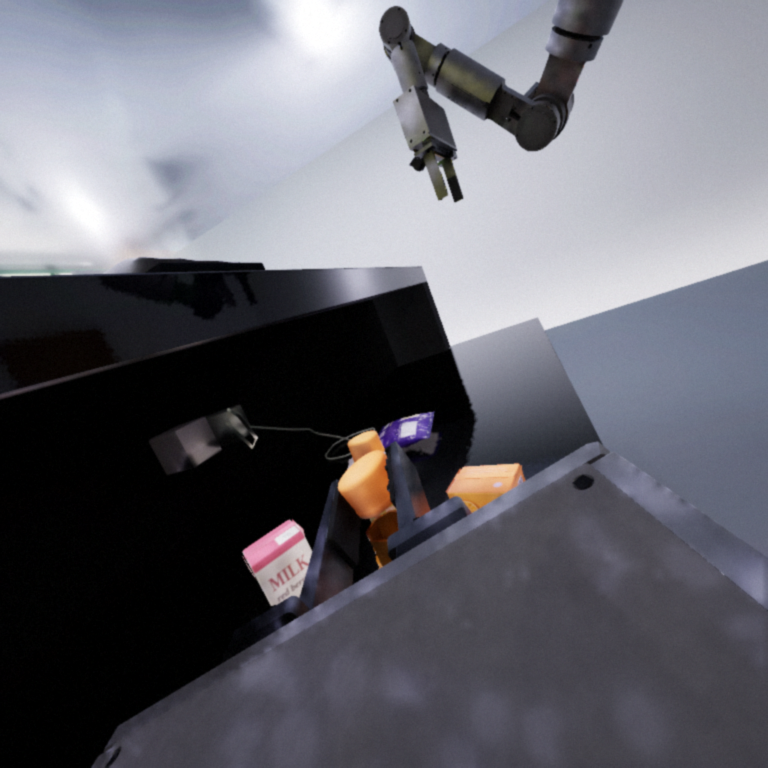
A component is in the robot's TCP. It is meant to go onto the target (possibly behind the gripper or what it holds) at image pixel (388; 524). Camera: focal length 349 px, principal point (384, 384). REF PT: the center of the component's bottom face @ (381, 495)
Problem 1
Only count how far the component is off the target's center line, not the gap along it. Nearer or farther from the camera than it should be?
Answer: farther
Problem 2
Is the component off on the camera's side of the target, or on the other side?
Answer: the other side
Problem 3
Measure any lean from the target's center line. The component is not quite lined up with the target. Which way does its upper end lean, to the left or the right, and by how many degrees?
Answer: To the left, 15°
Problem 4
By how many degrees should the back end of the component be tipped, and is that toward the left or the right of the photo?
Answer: 15°, toward the right.
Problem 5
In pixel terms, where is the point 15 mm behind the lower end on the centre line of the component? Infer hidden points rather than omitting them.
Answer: (364, 474)
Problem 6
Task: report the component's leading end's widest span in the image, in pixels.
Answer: 60 px
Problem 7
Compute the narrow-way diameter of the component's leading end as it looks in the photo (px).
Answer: 25 px
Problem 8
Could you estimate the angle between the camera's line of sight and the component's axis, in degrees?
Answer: 66°
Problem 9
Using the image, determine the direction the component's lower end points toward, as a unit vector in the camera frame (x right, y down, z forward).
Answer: [0.60, 0.78, 0.19]
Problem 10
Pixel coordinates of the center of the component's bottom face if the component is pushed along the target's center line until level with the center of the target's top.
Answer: (390, 516)
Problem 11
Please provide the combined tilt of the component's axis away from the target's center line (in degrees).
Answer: 15°
